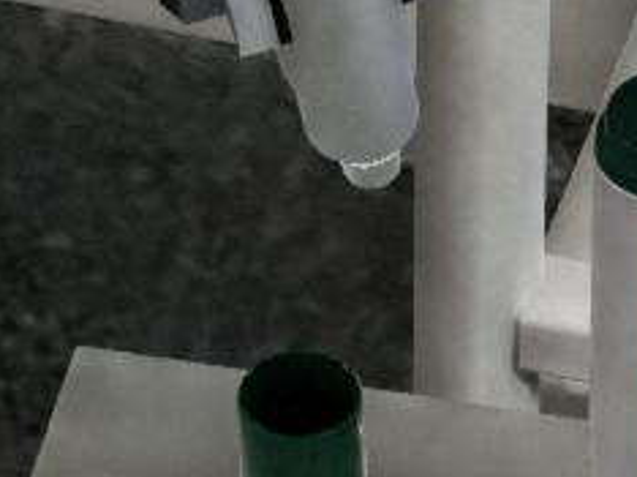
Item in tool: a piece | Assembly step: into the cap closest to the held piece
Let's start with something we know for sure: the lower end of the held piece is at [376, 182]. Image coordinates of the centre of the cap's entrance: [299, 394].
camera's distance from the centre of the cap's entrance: 85.3 cm
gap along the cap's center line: 35.6 mm
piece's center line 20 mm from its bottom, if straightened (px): [376, 63]
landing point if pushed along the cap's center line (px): [376, 384]

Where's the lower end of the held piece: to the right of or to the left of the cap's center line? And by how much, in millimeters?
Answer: 9.7 mm right

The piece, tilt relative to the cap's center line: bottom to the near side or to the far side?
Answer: far side

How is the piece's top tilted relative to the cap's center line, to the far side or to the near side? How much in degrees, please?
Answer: 14.0° to the near side

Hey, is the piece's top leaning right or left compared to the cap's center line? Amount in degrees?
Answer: 6.4° left

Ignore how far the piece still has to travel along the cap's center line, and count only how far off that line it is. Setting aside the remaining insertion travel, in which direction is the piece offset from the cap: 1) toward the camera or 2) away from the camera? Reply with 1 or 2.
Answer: 2
